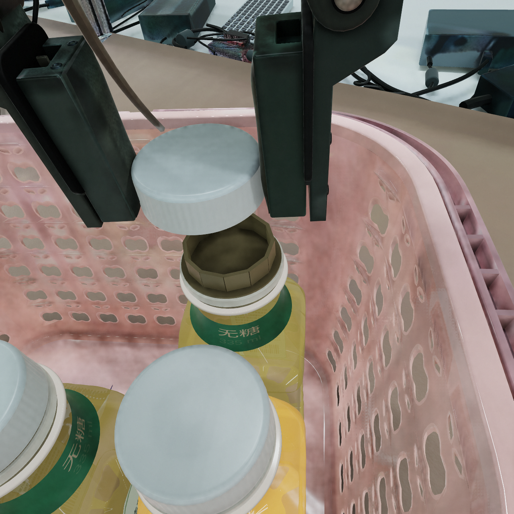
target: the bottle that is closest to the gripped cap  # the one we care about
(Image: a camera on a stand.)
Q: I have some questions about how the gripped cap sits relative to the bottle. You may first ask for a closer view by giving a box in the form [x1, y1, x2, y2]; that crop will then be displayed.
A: [100, 110, 340, 350]
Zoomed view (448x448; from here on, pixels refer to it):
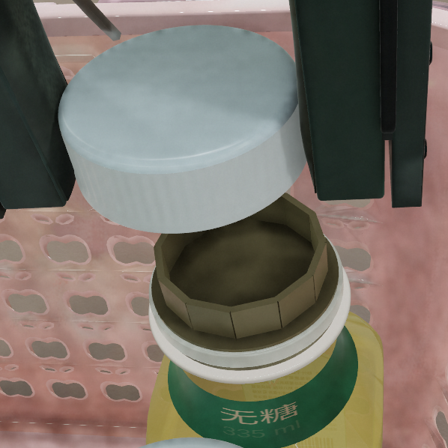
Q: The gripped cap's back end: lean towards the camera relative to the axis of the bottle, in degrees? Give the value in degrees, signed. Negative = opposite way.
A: 1
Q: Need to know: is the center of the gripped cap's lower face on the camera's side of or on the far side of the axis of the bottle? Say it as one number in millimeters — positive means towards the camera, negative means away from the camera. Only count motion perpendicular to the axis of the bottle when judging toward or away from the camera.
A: 0
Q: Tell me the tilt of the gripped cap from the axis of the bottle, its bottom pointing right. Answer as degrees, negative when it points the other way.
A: 0
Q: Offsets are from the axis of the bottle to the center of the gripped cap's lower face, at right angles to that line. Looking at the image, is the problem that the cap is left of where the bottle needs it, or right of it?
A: It's left of it.
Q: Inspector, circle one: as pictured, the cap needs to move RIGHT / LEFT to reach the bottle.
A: Right
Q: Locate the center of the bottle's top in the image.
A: (239, 243)
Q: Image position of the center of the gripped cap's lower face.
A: (193, 151)
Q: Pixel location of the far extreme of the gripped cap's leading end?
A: (181, 87)
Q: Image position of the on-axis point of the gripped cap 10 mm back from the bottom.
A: (182, 101)
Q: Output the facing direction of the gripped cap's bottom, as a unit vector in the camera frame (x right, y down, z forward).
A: [0.08, 0.66, 0.75]
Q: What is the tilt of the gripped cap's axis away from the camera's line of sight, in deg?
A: 53
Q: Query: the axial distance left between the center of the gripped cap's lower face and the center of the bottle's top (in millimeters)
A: 23
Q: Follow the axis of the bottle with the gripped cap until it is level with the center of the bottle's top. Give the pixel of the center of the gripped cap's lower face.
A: (216, 249)
